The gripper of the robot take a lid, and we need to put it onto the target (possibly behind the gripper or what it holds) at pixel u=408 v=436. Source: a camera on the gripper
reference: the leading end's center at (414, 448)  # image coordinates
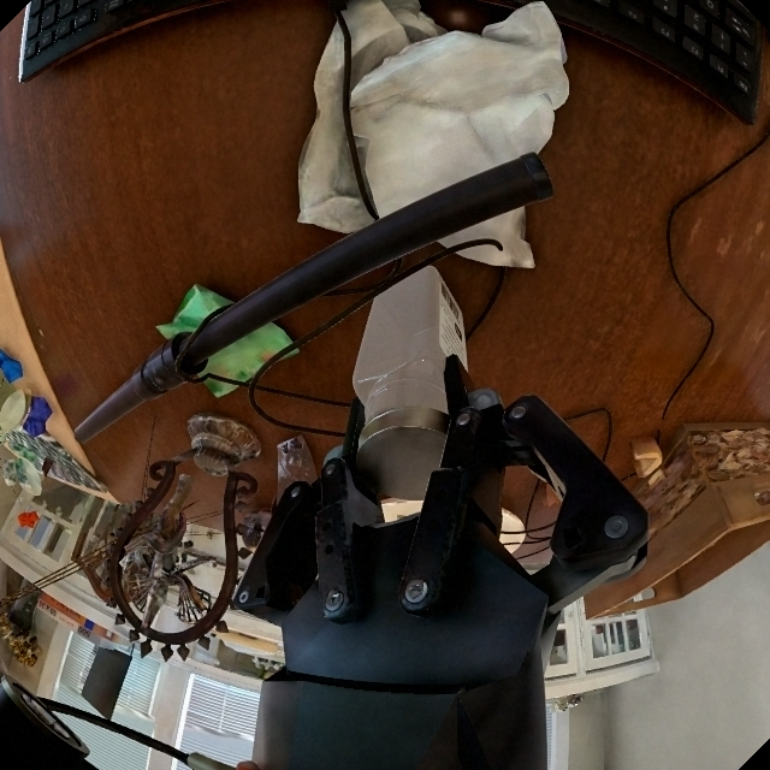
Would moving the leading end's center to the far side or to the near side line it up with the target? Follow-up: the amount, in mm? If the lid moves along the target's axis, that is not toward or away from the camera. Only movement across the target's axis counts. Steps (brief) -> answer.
Leading end at (414, 448), target at (408, 436)
Gap along the axis ≈ 3.9 mm
Pushed straight on, it lands at (414, 440)
Its miss has a component of 4.3 px to the far side
Scale that way ≈ 1.55 px/mm
Offset = 4.3 / 1.55 = 2.8 mm
=> near side, 2.8 mm
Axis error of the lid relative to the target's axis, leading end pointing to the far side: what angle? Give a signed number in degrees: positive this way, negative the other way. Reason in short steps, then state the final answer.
If it were straight, the lid would be seen about 52° from end-on
It's seen about 46° from end-on
Its rear end leans 52 - 46 = 6° to the near side, so its leading end points to the far side
=> +6
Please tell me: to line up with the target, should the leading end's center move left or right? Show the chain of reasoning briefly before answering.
Leading end at (414, 448), target at (408, 436)
Gap along the axis ≈ 3.9 mm
Pushed straight on, it lands at (414, 440)
Its miss has a component of 6.3 px right
Scale that way ≈ 2.47 px/mm
Offset = 6.3 / 2.47 = 2.6 mm
=> left
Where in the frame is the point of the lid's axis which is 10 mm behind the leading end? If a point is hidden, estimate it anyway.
(412, 466)
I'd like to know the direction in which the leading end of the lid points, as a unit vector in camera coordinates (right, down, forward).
[0.11, -0.59, 0.80]
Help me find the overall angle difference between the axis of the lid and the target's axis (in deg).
6°
